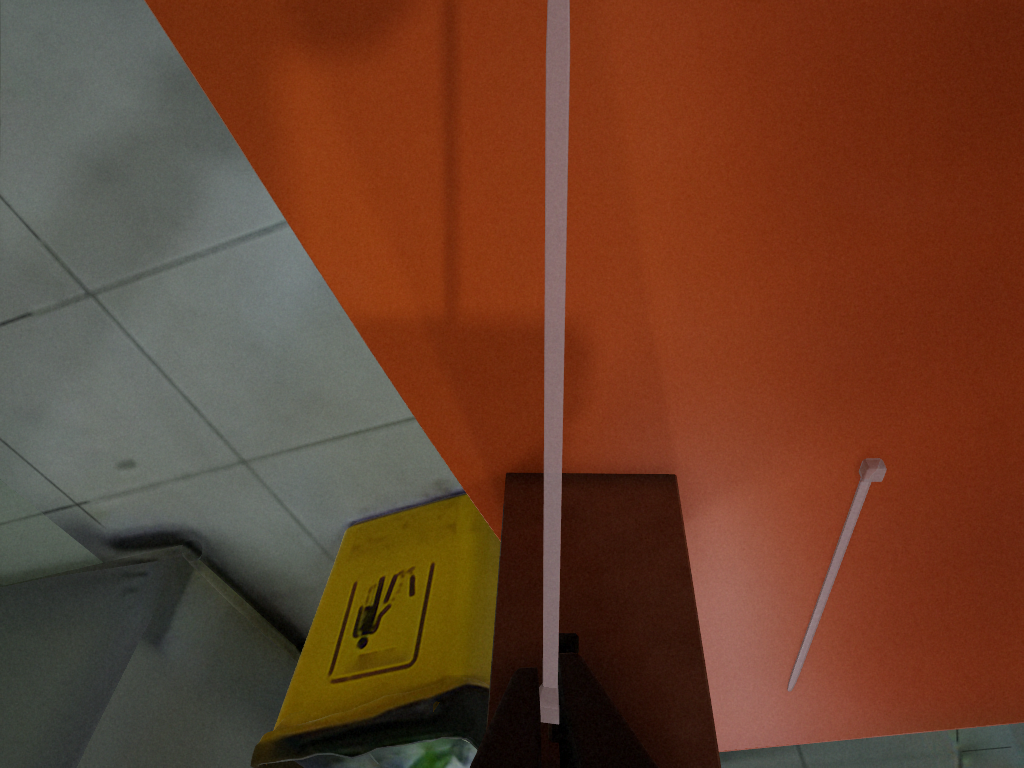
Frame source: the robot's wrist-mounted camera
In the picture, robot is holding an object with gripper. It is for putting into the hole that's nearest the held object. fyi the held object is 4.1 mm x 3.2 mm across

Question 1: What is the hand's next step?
Tilt the object's tail end 12 deg closer to the camera, pivoting on its leading end. Roll it 6 deg counterclockwise, as seen from its tail end. Move the object 0.0023 m right and 0.0030 m farther from the camera. Then push it straight in.

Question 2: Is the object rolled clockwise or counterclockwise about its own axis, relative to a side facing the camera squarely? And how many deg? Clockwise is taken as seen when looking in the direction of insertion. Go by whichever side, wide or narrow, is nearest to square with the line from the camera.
6 deg clockwise

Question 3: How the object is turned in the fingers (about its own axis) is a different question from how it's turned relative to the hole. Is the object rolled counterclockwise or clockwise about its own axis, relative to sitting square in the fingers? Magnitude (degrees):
9 deg clockwise
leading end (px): (549, 716)
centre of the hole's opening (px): (564, 729)
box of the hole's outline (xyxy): [548, 716, 580, 743]
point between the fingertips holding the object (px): (547, 696)
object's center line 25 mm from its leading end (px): (550, 590)
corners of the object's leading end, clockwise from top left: (536, 705), (564, 708), (562, 727), (533, 724)
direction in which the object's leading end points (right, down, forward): [0.02, 0.87, 0.49]
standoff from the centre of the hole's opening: 0.0113 m
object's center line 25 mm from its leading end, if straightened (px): (547, 624)
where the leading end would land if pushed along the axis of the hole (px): (549, 749)
